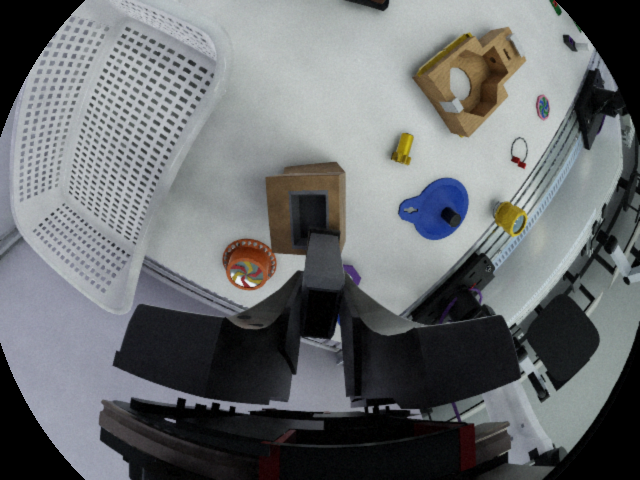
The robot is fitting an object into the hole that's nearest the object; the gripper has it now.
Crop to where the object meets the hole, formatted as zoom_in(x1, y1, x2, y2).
zoom_in(210, 160, 420, 370)
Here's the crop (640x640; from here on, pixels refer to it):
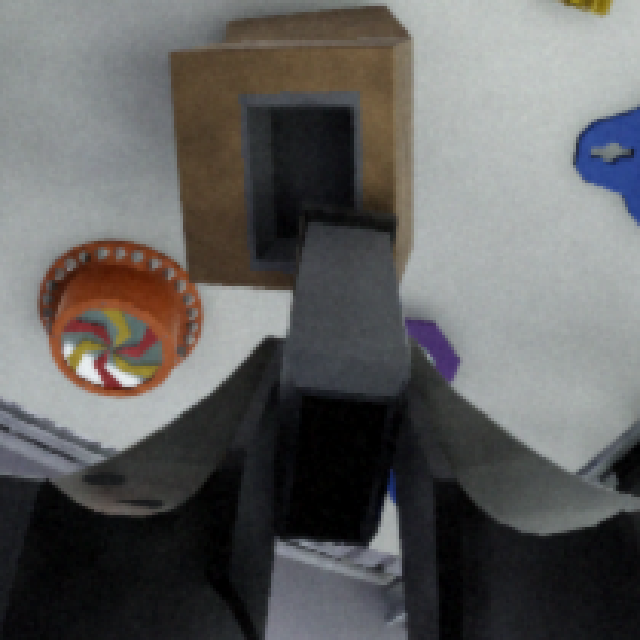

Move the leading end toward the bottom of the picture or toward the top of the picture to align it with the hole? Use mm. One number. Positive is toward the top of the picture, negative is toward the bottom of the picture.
23.9

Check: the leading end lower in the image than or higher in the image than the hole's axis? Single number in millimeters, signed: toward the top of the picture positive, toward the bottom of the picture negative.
-23.9

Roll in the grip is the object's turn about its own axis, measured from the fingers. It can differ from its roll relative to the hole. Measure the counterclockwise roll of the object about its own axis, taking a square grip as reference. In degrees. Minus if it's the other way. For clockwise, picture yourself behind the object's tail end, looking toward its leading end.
-7

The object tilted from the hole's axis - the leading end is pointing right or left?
left

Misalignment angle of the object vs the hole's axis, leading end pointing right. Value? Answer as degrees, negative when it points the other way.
-12

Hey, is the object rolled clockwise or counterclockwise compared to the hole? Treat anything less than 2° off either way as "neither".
clockwise

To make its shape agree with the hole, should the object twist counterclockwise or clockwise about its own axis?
counterclockwise
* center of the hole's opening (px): (301, 186)
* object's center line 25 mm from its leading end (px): (339, 317)
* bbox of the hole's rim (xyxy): [246, 105, 355, 266]
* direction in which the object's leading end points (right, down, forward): [0.02, -0.32, 0.95]
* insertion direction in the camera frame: [0.22, -0.33, 0.92]
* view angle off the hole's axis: 21°
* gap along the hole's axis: 7.9 mm
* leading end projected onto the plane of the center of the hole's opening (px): (346, 269)
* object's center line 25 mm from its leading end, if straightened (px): (318, 317)
